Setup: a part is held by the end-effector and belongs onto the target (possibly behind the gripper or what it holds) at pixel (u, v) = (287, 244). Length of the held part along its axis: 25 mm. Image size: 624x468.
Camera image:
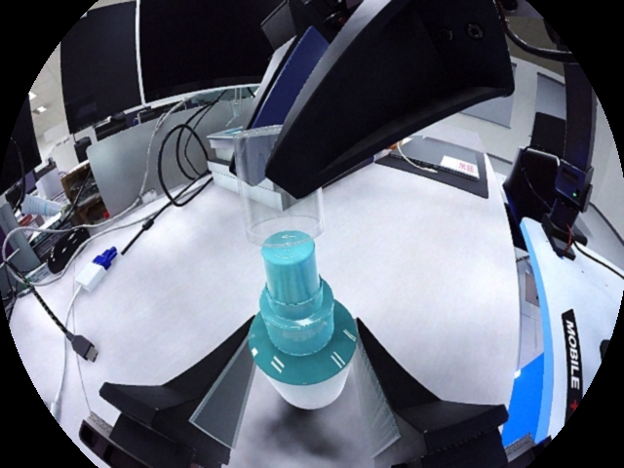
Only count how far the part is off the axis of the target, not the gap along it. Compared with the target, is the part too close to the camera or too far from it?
Too far
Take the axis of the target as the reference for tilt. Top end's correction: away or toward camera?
toward
